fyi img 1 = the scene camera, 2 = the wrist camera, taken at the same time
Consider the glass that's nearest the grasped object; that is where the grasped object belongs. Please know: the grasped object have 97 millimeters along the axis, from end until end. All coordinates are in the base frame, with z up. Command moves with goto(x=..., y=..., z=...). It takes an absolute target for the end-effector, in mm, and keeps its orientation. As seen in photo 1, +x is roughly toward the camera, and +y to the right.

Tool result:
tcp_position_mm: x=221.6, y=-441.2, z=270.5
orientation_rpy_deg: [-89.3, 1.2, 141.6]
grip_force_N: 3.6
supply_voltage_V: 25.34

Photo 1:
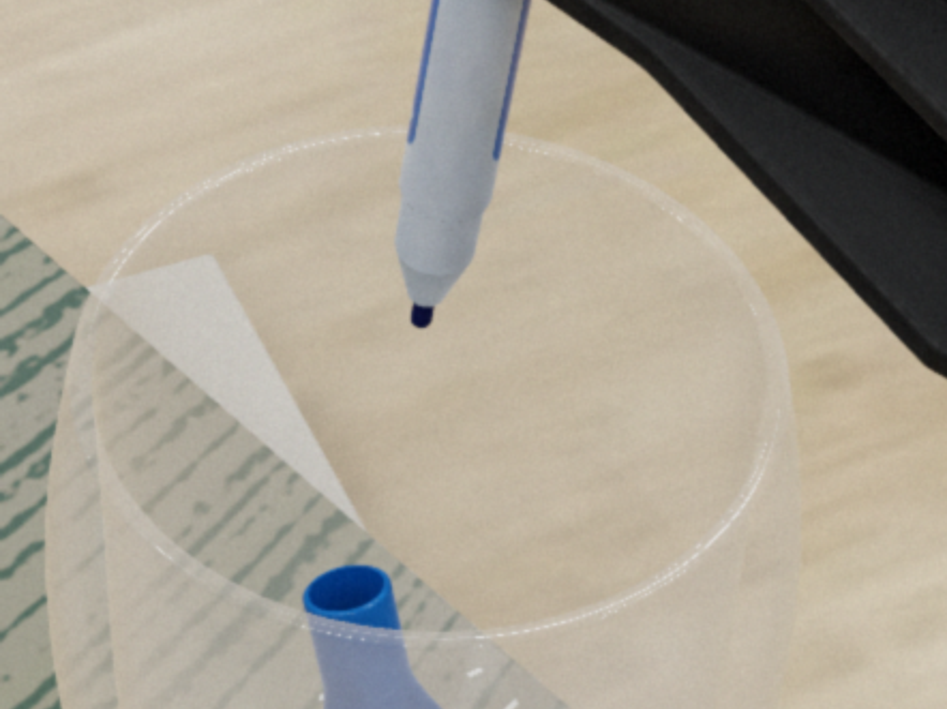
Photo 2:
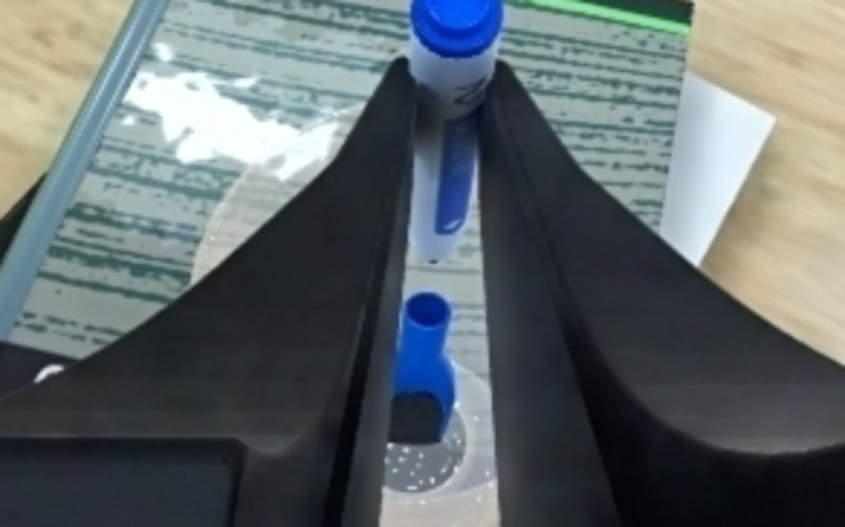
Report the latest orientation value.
[-89.3, 1.2, 141.6]
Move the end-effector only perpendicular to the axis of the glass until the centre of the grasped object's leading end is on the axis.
goto(x=227.5, y=-440.1, z=270.5)
